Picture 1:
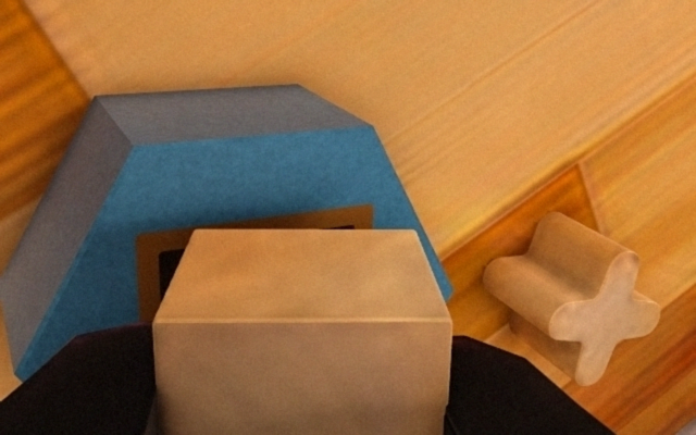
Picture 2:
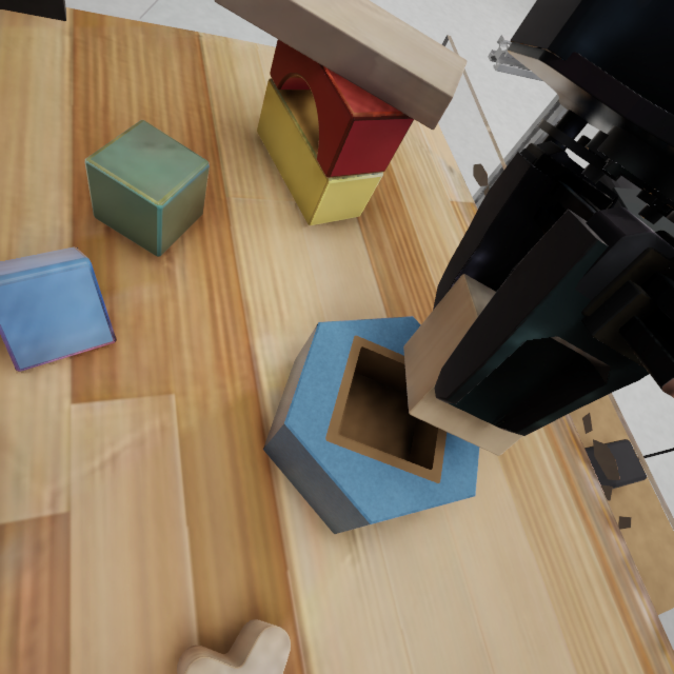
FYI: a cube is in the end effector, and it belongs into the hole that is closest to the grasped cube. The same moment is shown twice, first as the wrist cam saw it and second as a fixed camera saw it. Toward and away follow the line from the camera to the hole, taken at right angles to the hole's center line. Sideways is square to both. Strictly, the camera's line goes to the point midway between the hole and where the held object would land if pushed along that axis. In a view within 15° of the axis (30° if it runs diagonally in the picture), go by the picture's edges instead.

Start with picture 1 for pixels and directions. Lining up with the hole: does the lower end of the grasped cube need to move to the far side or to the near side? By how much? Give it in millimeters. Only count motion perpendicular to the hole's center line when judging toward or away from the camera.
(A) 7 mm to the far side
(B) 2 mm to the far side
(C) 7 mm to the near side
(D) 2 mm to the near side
A
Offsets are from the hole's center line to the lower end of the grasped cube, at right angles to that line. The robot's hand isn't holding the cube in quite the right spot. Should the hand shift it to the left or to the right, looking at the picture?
It should shift it to the left.
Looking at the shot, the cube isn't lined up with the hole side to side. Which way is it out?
Right
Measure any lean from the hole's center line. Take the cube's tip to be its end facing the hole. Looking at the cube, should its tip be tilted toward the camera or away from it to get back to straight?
toward
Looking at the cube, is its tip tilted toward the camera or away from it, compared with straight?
away
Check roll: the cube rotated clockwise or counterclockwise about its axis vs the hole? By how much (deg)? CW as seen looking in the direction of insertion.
0 degrees
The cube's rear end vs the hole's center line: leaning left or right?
left
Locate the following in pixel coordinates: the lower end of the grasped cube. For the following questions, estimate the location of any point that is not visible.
[305, 329]
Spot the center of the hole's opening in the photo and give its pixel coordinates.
[261, 329]
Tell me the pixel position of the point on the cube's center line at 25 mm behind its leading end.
[304, 428]
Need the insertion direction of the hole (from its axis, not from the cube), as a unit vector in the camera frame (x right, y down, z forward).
[-0.43, -0.35, 0.83]
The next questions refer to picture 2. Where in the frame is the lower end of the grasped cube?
[447, 398]
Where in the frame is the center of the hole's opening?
[395, 405]
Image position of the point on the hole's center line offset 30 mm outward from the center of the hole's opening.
[445, 368]
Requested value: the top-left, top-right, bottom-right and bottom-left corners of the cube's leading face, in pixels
[402, 346], [479, 385], [499, 457], [407, 414]
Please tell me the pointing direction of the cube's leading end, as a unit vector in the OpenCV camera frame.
[-0.48, 0.70, 0.53]
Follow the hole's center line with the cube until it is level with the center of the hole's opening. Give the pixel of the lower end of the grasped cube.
[419, 416]
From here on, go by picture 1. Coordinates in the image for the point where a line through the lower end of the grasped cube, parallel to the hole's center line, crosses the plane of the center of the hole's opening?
[262, 279]
